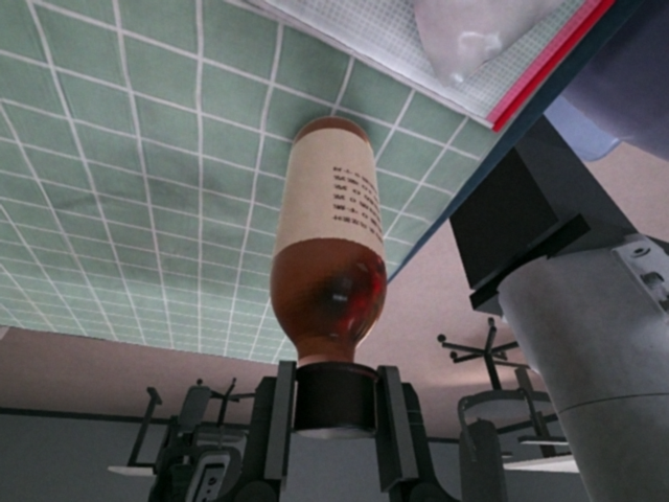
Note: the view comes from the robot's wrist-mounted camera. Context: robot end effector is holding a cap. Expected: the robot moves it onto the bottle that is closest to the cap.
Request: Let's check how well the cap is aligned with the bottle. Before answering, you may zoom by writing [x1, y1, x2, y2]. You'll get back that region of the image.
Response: [250, 290, 440, 480]
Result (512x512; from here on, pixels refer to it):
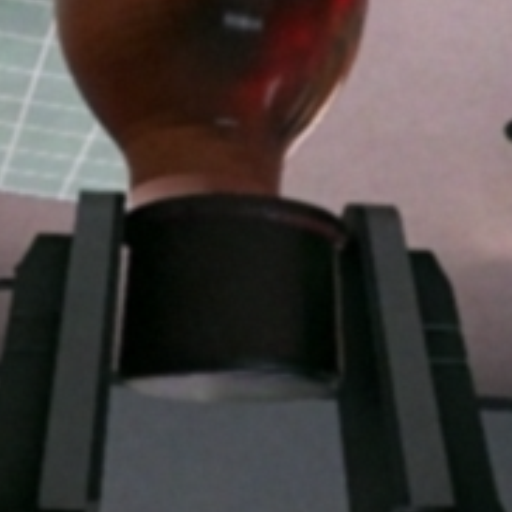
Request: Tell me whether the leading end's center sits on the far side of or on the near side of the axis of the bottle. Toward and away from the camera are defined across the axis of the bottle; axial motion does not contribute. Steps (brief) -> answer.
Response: Leading end at (232, 228), bottle at (204, 202)
Gap along the axis ≈ 9.7 mm
Pushed straight on, it lands at (233, 164)
Its miss has a component of 38.4 px to the near side
Scale that way ≈ 2.21 px/mm
Offset = 38.4 / 2.21 = 17.4 mm
=> Near side
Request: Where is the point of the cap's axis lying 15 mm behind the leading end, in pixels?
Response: (230, 340)
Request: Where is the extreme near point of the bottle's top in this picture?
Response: (204, 173)
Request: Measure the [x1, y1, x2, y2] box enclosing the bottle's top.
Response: [127, 173, 279, 227]
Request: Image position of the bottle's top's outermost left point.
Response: (127, 200)
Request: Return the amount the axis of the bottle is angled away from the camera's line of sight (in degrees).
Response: 71
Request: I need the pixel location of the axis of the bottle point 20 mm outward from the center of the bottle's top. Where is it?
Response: (200, 330)
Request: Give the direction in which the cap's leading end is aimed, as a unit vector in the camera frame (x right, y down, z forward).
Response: [0.02, -0.80, 0.60]
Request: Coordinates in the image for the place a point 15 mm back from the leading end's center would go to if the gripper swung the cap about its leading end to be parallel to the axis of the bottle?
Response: (231, 339)
